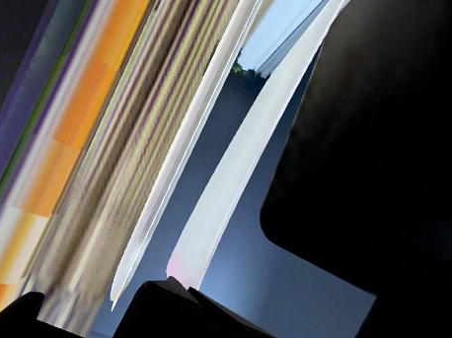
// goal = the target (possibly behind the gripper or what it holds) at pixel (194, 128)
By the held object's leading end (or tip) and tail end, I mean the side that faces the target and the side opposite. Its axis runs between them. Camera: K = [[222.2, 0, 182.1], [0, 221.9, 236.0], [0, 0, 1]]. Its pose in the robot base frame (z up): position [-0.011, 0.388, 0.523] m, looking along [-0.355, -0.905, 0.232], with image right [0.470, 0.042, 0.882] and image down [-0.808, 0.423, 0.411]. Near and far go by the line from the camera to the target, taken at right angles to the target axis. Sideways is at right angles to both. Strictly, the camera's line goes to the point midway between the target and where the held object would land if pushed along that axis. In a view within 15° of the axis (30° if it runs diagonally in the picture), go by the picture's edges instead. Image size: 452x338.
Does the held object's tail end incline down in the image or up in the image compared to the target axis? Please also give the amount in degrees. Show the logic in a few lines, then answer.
Leading end at (222, 170)
10 mm back along its center line: (234, 177)
If it were straight, that would be at (234, 176)
The difference has a component of 0.1 px up in the image
At about 1.45 px/mm, that's 0.1 / 1.45 = 0.1 mm
Its tail end leans asin(0.1 / 10) = 1° that way, so its leading end points down in the image
Answer: up, 1°
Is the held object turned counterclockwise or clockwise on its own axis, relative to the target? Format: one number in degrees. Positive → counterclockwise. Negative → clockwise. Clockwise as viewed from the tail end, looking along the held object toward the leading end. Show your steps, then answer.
Across its leading end, its midline runs from (169, 274) to (282, 55)
Matched to the target, that would run from (169, 276) to (277, 60)
So it's rolled about 4° counterclockwise
Answer: 4
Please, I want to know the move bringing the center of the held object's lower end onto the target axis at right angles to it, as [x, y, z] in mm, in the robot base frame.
[13.1, 16.1, 0.0]
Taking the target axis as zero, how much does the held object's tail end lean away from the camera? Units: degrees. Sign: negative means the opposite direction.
-4
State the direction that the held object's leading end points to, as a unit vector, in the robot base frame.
[0.00, -0.07, -1.00]
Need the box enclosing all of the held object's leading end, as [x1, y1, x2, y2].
[167, 14, 317, 262]
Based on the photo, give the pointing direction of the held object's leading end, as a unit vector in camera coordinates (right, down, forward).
[-0.88, -0.44, -0.17]
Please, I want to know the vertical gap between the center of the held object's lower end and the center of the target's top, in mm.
32.3 mm
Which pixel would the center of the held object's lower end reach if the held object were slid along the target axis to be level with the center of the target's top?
(183, 147)
